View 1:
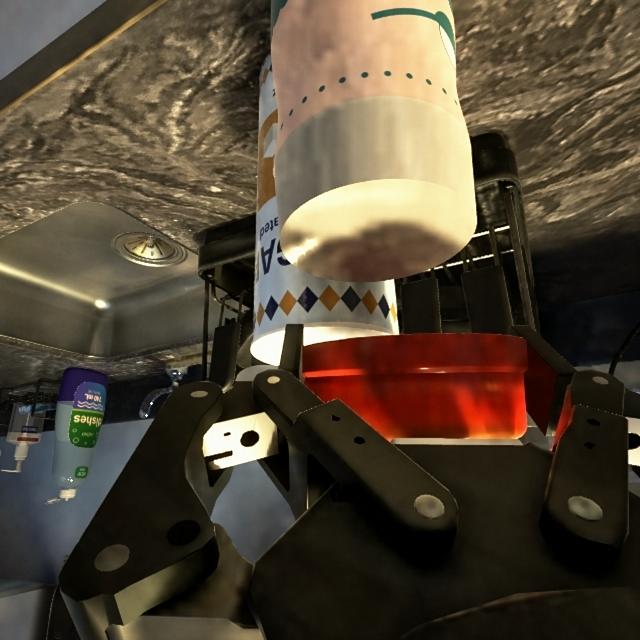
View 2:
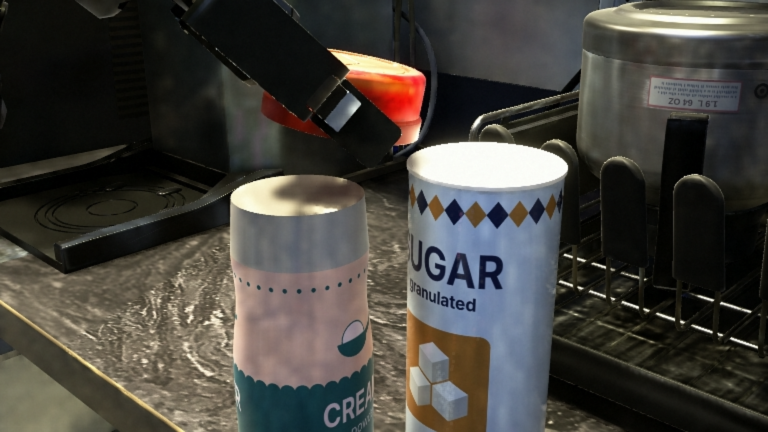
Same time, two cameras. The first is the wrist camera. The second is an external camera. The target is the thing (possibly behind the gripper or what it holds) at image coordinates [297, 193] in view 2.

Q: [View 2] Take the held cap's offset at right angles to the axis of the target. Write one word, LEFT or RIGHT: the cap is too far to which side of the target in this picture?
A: RIGHT
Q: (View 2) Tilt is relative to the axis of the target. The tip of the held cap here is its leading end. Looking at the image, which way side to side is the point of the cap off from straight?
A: Left
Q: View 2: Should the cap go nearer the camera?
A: Yes
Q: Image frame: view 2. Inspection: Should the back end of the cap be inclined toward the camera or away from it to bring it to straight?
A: The back end should be inclined 2° toward the camera.
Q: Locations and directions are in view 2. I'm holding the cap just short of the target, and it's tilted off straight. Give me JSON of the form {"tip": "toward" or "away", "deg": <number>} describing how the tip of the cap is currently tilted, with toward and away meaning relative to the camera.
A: {"tip": "toward", "deg": 2}
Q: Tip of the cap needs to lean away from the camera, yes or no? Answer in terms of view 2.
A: Yes
